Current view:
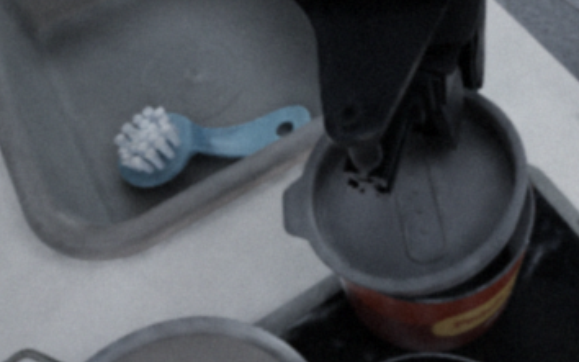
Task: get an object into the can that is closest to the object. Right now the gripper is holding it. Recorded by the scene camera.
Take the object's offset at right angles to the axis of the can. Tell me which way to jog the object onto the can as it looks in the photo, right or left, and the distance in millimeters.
Right, 3 millimeters
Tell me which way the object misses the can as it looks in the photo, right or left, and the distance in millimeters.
Left, 3 millimeters
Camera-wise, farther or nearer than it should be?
Nearer
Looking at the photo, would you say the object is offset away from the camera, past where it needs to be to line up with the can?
No
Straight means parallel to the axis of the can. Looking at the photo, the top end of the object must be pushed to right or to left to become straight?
right
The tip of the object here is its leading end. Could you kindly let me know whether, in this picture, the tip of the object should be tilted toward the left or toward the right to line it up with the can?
The tip should be tilted toward the left.
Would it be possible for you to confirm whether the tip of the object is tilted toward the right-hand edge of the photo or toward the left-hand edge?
It is tilted toward the right-hand edge.
